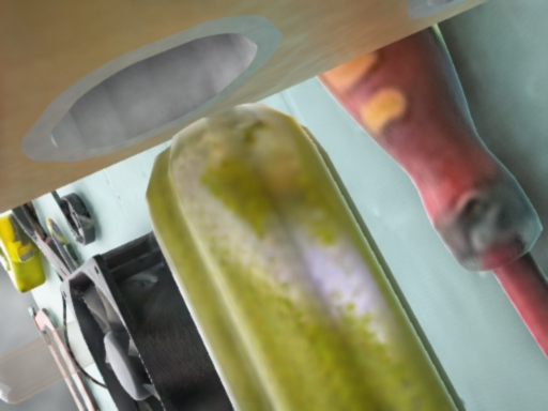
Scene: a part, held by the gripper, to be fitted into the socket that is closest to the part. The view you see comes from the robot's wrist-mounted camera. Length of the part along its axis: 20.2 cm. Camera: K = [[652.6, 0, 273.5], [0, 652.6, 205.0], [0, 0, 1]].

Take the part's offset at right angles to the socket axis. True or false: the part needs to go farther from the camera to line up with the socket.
False
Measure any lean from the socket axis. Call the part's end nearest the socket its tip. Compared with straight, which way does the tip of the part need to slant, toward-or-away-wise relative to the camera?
Toward the camera
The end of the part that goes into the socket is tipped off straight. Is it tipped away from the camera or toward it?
away
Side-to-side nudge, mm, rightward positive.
-3 mm
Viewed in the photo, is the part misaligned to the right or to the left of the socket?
Right
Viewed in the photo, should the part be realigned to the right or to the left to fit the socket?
Left
